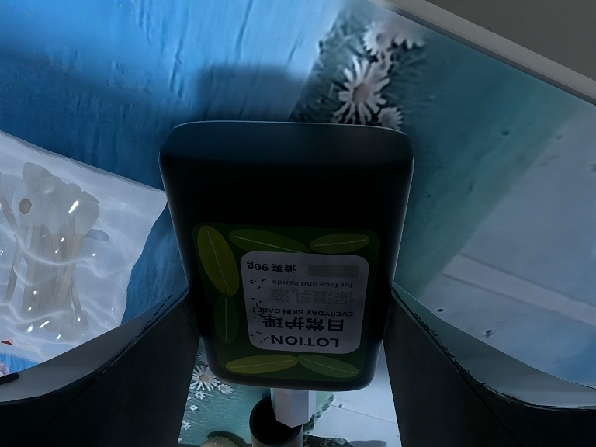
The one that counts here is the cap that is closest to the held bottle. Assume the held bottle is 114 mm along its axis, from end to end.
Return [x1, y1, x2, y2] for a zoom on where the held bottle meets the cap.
[180, 267, 360, 447]
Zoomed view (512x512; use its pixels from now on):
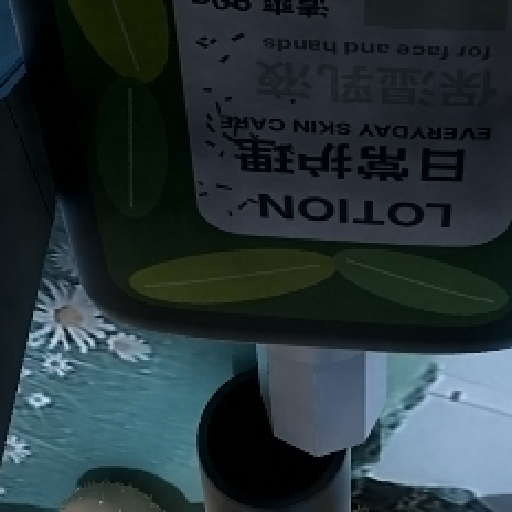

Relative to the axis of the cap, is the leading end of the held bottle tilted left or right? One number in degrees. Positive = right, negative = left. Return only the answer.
0

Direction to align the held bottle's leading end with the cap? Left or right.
Left

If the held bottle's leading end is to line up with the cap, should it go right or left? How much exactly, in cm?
0.70 cm left

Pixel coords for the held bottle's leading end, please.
(323, 396)

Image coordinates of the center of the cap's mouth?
(273, 433)

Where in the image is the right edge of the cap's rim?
(339, 428)

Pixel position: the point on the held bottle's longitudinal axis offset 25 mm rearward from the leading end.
(320, 288)

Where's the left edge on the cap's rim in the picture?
(206, 438)

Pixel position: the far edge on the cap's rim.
(270, 373)

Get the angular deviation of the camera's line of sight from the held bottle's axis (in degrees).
29

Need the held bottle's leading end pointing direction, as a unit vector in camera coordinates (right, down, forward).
[0.01, 0.77, 0.64]

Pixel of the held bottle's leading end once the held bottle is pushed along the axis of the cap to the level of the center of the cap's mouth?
(324, 432)

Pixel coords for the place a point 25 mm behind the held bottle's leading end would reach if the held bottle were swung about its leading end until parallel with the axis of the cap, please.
(320, 287)
